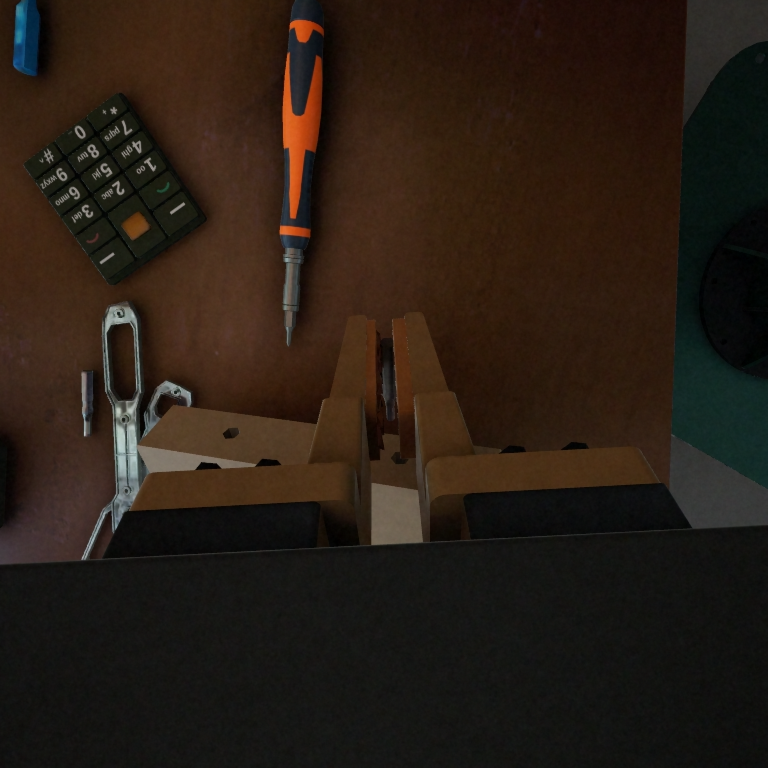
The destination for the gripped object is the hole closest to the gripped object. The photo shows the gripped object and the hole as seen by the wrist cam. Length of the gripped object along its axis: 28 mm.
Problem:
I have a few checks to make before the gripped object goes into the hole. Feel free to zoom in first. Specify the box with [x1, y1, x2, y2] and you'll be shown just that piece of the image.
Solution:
[310, 320, 520, 530]
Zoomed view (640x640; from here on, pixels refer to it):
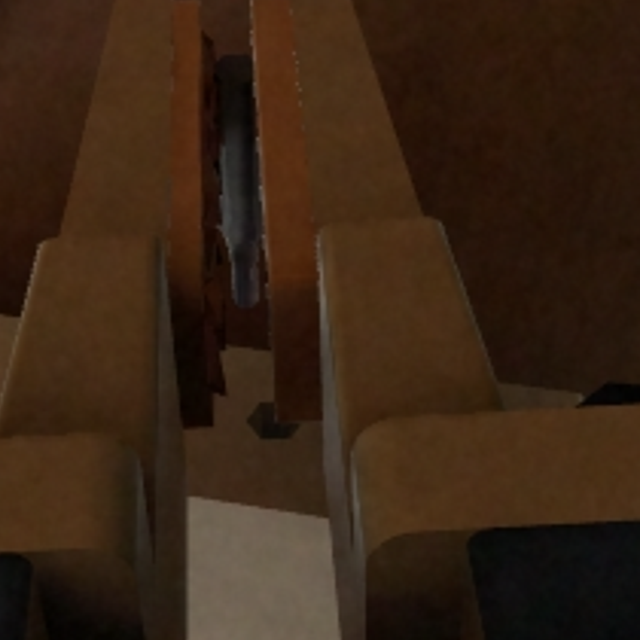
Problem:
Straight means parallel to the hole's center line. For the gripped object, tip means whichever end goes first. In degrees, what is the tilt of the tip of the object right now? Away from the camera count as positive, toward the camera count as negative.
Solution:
+7°
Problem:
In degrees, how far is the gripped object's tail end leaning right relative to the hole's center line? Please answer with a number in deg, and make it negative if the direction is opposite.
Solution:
1
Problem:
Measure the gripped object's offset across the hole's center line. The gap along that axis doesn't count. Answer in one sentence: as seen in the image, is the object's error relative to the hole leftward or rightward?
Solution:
Its error is leftward.
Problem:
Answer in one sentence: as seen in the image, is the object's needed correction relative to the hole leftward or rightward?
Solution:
Its needed correction is rightward.
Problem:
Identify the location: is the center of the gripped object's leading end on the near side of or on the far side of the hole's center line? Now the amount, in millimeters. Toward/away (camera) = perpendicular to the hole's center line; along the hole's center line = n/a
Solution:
far side, 0.5 mm
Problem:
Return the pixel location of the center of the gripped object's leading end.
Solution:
[246, 302]
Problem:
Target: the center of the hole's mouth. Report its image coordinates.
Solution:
[275, 419]
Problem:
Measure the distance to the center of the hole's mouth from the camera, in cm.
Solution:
14.7 cm
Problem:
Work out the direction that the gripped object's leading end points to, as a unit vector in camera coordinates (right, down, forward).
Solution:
[0.04, 0.70, 0.71]
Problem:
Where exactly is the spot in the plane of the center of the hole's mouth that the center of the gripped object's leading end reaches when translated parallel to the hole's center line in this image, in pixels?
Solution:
[254, 417]
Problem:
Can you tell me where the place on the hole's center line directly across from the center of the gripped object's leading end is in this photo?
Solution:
[268, 304]
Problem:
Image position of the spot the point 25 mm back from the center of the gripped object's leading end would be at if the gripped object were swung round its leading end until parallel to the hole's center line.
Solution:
[230, 73]
